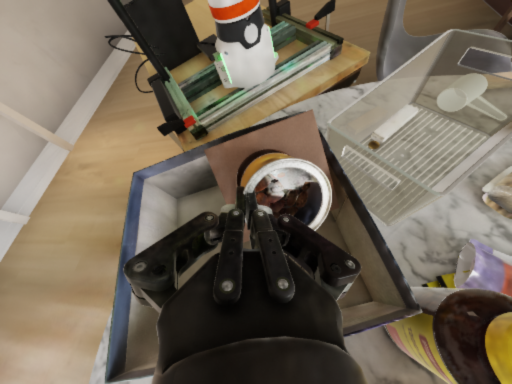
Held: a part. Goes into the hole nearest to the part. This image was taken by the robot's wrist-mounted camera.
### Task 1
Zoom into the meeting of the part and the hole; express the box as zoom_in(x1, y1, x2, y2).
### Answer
zoom_in(200, 130, 320, 250)
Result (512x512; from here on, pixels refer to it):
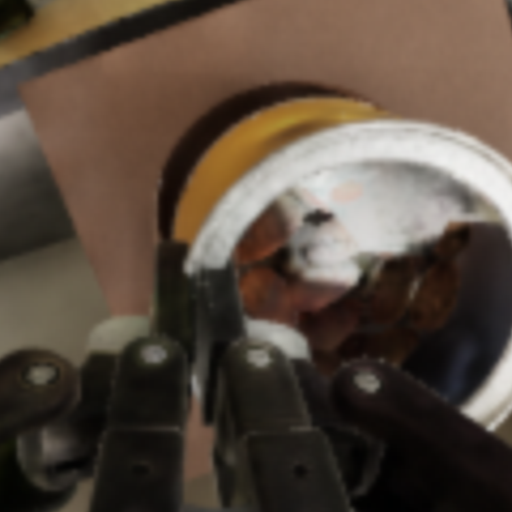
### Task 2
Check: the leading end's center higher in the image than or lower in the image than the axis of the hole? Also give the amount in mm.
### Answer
4 mm lower
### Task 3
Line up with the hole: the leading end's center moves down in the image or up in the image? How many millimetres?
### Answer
4 mm up
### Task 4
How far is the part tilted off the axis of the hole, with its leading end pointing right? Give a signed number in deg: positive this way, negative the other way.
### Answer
-5
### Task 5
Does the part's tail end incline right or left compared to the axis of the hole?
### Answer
Right
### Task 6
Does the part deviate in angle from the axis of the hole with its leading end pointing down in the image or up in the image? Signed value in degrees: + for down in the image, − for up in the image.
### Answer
-6
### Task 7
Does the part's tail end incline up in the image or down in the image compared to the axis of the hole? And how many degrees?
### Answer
6° down
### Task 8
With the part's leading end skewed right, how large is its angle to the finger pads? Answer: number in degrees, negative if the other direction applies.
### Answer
-1
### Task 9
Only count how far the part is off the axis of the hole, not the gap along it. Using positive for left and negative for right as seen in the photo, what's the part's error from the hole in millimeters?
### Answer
-5 mm
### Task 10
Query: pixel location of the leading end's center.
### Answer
(316, 241)
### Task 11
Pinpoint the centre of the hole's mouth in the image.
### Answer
(296, 225)
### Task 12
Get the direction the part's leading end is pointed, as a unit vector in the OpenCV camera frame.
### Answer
[-0.14, -0.31, 0.94]
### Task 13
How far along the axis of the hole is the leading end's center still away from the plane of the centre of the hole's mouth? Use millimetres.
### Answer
Hard to tell from nearly end-on: probably 1 to 25 mm. A look from the side would help.
